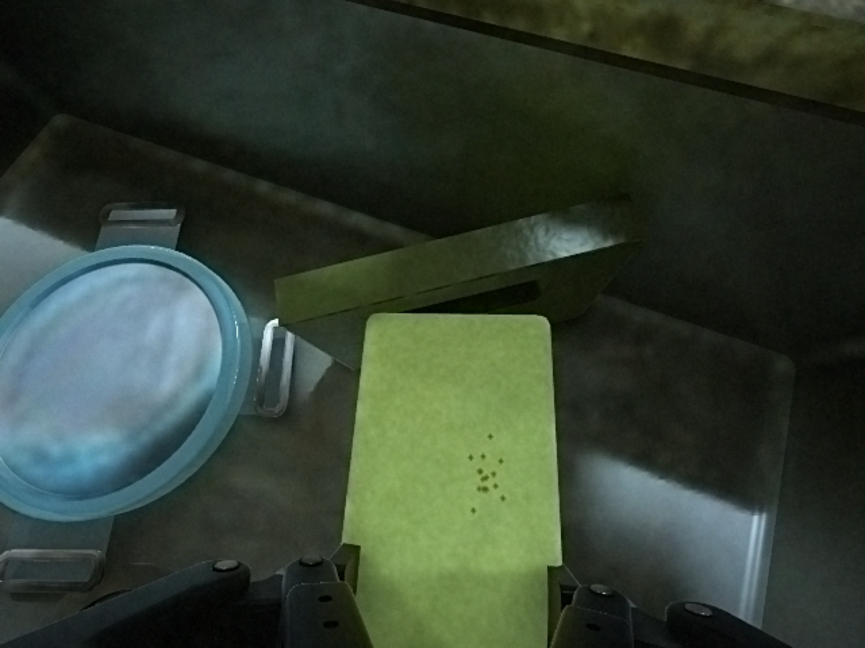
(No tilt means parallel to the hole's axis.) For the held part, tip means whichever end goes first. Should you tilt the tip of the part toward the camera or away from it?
toward
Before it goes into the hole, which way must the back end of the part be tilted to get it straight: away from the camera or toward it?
The back end must be tilted 3° away from the camera.
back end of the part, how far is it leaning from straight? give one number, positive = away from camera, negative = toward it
-3°
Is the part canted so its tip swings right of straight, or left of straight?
Right
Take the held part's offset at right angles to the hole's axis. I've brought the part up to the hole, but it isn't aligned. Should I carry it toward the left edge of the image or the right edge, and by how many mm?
The right edge, 3.4 mm
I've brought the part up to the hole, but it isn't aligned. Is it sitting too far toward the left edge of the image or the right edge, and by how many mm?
The left edge, 3.4 mm
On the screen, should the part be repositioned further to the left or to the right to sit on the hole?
It should be repositioned further to the right.
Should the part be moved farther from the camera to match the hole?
Yes
